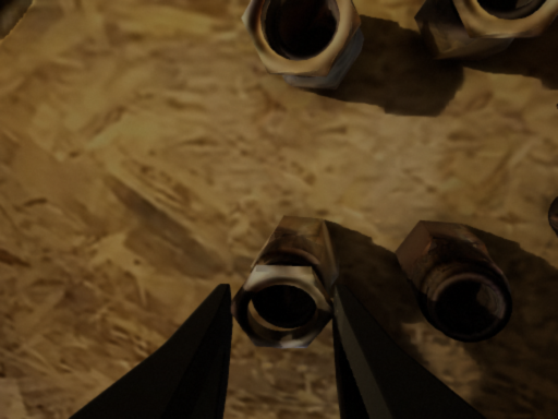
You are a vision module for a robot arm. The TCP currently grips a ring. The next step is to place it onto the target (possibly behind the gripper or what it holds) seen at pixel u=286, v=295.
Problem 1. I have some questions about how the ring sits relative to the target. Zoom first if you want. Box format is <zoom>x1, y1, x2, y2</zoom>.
<zoom>220, 210, 370, 360</zoom>
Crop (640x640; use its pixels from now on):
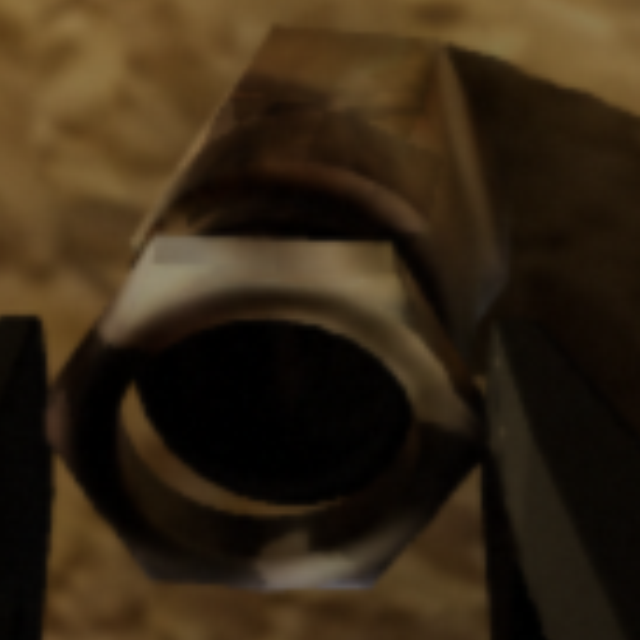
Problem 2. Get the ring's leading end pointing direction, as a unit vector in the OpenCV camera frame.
[0.02, -0.43, 0.90]
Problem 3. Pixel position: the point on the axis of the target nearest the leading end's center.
(271, 399)
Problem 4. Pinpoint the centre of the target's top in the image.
(282, 365)
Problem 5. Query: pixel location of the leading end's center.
(267, 402)
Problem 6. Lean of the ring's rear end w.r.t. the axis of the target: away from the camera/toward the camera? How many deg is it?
Away, 10°
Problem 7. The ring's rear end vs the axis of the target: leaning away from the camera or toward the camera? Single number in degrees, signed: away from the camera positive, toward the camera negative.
10
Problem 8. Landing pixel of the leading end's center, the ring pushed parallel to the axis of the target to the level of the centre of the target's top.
(278, 368)
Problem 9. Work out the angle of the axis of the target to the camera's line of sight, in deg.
26°
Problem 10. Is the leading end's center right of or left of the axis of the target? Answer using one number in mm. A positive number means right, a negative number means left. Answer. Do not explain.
-0.2
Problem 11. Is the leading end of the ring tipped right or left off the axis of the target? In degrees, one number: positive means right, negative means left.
-11
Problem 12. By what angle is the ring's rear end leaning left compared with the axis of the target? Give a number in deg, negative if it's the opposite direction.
-11
